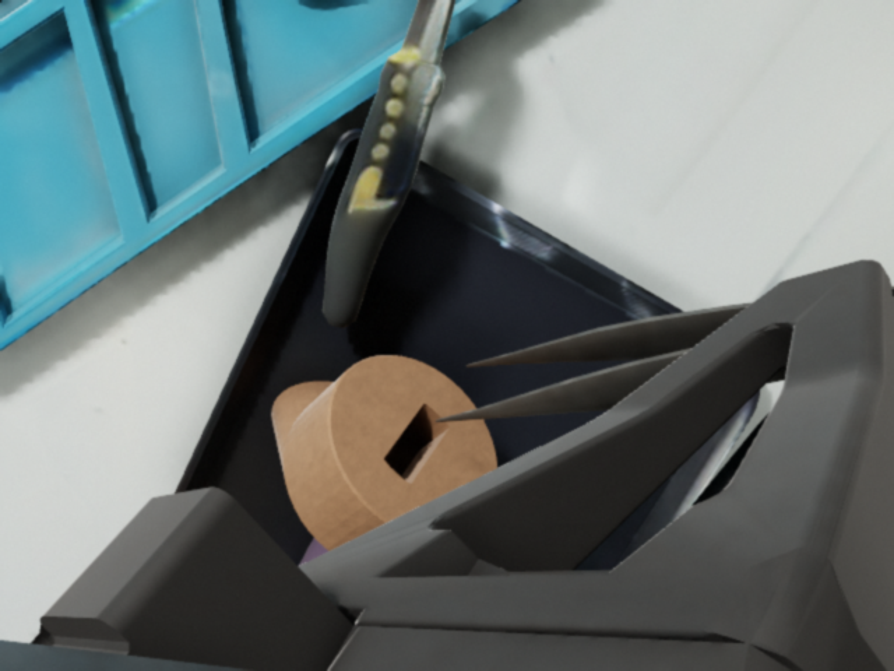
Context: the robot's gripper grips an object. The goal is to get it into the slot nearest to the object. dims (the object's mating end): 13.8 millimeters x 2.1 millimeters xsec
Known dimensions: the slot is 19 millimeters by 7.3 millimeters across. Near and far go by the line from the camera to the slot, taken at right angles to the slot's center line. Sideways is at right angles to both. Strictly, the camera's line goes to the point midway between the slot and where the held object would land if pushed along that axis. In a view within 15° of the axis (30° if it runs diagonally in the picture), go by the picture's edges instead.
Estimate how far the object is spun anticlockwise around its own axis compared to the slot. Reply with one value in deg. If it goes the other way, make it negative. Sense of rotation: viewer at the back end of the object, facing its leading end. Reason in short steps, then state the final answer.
Across its leading end, its midline runs from [435, 421] to [467, 365]
Matched to the slot, that would run from [431, 416] to [471, 370]
So it's rolled about 12° anticlockwise
Answer: 12

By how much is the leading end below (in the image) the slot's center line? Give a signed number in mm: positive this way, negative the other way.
-3.5

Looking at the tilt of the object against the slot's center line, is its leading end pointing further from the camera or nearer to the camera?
Further

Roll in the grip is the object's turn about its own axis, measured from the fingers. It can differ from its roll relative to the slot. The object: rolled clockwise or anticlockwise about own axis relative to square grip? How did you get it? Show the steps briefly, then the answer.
Across its leading end, its midline runs from [435, 421] to [467, 365]
Square in the fingers, that would run from [431, 417] to [471, 369]
So it's rolled about 10° anticlockwise
Answer: Anticlockwise

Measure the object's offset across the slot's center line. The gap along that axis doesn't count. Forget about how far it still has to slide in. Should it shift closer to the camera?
Yes

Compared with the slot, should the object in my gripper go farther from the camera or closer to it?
It should go closer to the camera.

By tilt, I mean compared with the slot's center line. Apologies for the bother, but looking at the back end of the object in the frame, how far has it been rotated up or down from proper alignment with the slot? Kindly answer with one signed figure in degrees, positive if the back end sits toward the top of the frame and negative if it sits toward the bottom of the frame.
-17°

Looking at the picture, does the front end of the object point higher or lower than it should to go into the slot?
higher

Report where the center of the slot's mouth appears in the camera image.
[417, 442]

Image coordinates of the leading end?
[451, 393]

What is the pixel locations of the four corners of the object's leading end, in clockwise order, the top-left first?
[465, 364], [468, 366], [437, 422], [434, 420]

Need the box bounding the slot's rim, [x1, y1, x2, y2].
[382, 402, 450, 485]

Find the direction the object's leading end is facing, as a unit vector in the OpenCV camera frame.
[-0.57, 0.14, 0.81]

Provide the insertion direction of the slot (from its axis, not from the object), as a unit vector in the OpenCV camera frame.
[-0.56, 0.49, 0.67]

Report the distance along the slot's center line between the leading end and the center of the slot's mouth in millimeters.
11.6 mm

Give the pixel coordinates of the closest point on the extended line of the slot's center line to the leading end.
[450, 416]

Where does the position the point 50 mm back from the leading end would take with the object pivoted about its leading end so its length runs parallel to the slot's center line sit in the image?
[625, 253]

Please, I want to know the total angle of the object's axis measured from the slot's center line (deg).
22°

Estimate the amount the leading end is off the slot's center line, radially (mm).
5.5 mm
